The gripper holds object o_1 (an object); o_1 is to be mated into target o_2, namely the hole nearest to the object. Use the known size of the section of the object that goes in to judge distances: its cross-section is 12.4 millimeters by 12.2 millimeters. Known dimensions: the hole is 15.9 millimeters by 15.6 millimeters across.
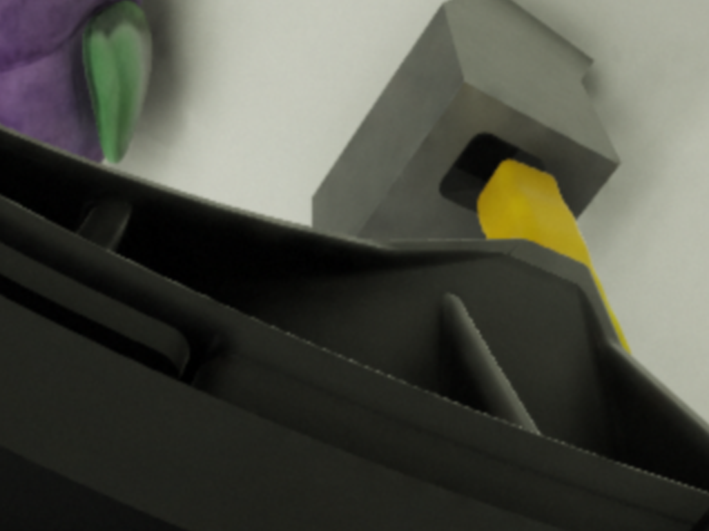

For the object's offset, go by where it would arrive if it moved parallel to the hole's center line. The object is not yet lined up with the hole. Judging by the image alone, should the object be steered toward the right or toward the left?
Toward the left
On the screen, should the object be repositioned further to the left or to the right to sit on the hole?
It should be repositioned further to the left.
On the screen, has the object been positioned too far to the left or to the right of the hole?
It has been positioned too far to the right.
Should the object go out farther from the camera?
No
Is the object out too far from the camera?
Yes
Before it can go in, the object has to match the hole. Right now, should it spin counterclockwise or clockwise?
clockwise
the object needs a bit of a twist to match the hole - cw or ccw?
cw
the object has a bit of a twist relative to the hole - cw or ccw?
ccw
